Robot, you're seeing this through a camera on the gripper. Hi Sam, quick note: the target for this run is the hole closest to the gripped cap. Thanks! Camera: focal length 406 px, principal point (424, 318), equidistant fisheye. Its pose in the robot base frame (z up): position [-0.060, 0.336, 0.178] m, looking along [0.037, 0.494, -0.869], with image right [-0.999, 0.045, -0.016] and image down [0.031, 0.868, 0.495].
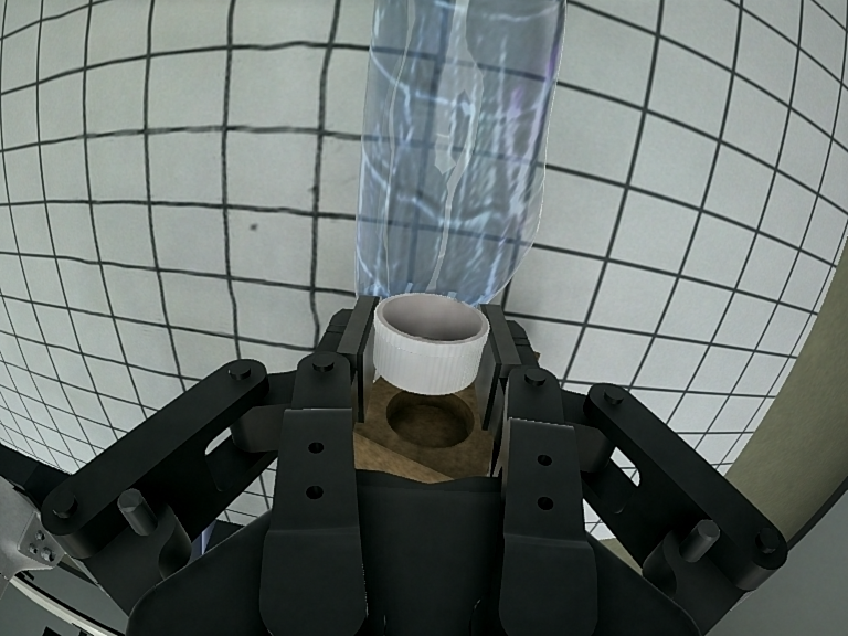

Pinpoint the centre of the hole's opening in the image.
(430, 415)
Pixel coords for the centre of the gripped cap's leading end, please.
(425, 365)
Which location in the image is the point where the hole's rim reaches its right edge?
(474, 422)
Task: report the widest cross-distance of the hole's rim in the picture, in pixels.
89 px
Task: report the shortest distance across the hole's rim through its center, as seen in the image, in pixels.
60 px
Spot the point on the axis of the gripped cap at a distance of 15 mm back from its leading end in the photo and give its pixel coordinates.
(432, 320)
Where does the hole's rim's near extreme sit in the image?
(425, 447)
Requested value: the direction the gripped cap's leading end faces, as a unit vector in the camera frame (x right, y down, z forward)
[-0.13, 0.89, 0.43]
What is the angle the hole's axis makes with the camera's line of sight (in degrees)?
47°
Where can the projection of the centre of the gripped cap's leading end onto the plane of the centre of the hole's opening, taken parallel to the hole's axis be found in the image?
(413, 432)
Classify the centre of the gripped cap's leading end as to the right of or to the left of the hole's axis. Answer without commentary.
Left
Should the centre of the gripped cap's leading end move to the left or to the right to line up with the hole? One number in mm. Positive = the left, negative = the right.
-4.7
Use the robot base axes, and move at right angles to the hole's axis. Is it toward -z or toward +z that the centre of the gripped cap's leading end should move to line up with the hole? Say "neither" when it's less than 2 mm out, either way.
-z
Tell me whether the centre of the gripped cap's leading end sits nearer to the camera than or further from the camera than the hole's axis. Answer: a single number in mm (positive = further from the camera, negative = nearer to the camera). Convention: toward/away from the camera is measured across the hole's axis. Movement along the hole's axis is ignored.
-9.8
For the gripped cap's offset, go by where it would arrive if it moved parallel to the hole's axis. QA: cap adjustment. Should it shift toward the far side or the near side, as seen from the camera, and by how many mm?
Far side, 9.8 mm
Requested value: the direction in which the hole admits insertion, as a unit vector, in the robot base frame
[0.18, 0.98, 0.00]
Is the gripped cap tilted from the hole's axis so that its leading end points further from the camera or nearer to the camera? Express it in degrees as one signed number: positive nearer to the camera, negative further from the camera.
4
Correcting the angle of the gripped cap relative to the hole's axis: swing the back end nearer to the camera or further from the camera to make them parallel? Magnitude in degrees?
Nearer, 4°
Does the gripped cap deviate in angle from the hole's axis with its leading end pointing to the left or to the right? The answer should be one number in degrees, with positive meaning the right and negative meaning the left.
1
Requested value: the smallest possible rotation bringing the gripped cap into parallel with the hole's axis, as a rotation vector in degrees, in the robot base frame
[-4, 1, 0]
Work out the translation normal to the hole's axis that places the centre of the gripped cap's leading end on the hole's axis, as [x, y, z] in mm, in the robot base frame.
[-5.6, 1.0, -9.3]
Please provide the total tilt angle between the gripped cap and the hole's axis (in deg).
4°
